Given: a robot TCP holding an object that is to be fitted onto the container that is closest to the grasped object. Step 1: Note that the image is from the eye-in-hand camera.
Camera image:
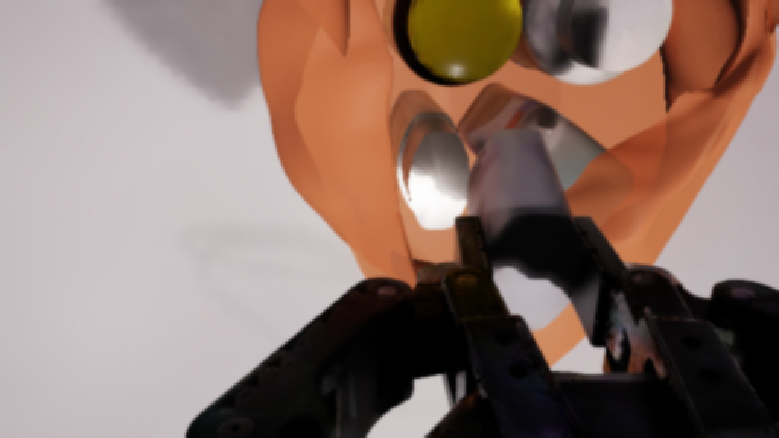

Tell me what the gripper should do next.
Tilt the object's tail end 6° to the right and 17° toward the top of the picture, pivoting on its leading end. Move the object 19.6 mm to the left and 6.7 mm toward the bottom of the picture. Then slide it straight on.
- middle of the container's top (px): (439, 182)
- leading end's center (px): (509, 188)
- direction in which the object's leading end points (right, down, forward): [0.04, -0.61, 0.80]
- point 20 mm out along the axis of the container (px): (447, 198)
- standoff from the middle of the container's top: 30.6 mm
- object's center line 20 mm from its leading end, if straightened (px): (526, 207)
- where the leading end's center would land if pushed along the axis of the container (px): (489, 165)
